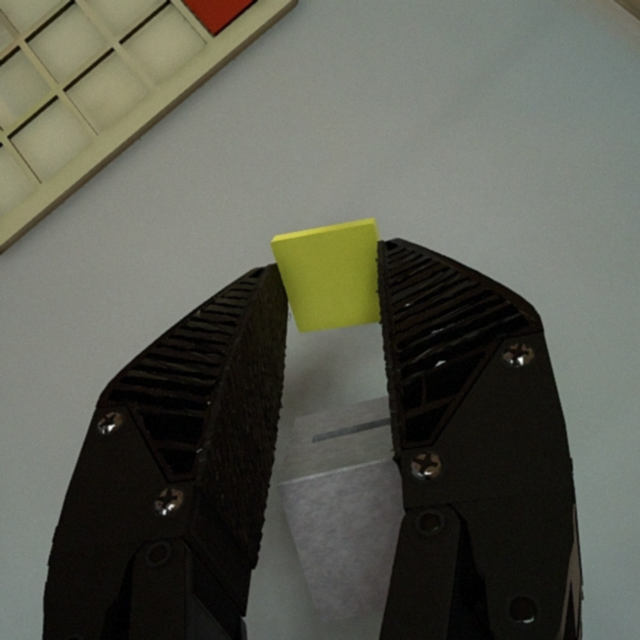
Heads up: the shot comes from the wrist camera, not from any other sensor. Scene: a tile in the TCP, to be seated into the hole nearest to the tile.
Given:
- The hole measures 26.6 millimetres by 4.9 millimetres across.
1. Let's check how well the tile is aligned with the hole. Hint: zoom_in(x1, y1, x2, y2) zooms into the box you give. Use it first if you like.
zoom_in(170, 90, 560, 480)
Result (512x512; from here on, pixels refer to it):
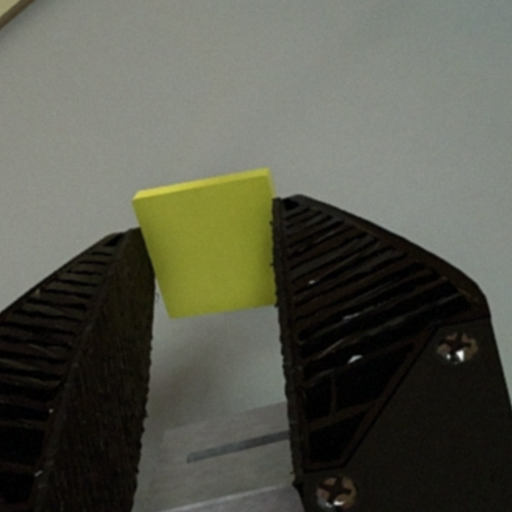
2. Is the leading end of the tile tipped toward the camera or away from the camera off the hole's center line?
Away
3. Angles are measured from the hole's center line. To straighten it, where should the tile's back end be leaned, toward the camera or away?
It should be leaned away from the camera.
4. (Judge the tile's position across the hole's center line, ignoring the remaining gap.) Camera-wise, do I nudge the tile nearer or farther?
nearer
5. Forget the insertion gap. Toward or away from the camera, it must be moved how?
Toward the camera
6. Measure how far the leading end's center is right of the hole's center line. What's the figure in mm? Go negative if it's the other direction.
3
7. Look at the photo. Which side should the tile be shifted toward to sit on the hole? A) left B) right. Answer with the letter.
A
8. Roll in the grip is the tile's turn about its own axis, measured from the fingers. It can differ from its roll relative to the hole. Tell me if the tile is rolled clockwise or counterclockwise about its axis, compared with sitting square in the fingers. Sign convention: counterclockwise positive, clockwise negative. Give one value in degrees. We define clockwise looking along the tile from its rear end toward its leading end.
-5
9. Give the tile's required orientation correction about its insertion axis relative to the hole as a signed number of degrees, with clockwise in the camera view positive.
-12°
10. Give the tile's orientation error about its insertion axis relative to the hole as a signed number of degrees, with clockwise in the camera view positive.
12°
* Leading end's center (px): (233, 305)
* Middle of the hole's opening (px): (253, 442)
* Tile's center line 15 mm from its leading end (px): (213, 235)
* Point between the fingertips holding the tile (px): (212, 228)
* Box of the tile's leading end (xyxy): [169, 292, 300, 319]
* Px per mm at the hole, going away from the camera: 1.9
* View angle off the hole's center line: 69°
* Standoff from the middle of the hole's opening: 26 mm
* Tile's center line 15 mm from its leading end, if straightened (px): (212, 230)
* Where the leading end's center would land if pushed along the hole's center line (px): (269, 433)
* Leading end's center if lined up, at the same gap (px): (217, 313)
